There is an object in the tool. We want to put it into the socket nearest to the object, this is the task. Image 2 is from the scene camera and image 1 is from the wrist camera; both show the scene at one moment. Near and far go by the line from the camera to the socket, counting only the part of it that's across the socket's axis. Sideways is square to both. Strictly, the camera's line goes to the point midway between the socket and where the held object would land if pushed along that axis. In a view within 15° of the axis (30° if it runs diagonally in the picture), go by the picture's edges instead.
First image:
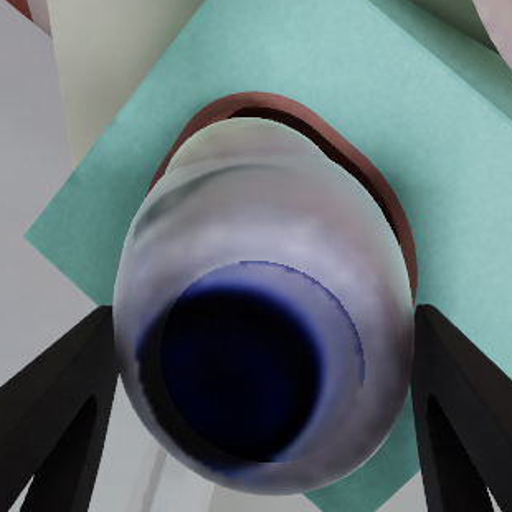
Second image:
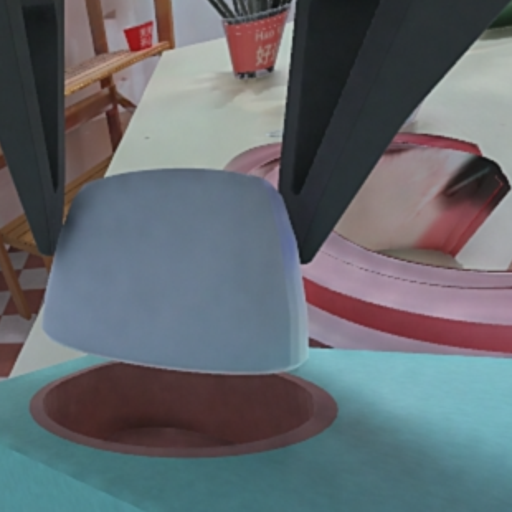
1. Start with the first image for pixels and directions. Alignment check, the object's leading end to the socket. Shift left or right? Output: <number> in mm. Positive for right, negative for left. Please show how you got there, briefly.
Leading end at [267, 266], socket at [274, 247]
Gap along the axis ≈ 12.7 mm
Pushed straight in, it lands at [277, 248]
Its miss has a component of 2.3 px right
Scale that way ≈ 4.08 px/mm
Offset = 2.3 / 4.08 = 0.6 mm
Final answer: -0.6
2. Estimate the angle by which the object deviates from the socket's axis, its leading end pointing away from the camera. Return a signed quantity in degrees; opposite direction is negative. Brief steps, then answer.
Leading end at [267, 266]
30 mm back along its center line: [264, 324]
If it were straight, that would be at [235, 324]
The difference has a component of 13.4 px closer to the camera
At about 5.29 px/mm, that's 13.4 / 5.29 = 2.5 mm
Its rear end leans asin(2.5 / 30) = 5° that way, so its leading end points farther from the camera
Final answer: 5
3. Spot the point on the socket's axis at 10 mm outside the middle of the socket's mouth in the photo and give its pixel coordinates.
[267, 261]
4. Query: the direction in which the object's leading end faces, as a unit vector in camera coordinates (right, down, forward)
[0.01, -0.11, 0.99]
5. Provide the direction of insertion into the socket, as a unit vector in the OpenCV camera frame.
[0.18, -0.11, 0.98]
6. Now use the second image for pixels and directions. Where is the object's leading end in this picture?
[160, 339]
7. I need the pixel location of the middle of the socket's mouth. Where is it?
[164, 388]
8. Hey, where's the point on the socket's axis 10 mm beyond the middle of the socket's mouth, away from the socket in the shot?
[159, 350]
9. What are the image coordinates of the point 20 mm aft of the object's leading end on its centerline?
[164, 263]
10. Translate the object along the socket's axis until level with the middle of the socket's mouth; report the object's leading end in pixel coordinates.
[166, 388]
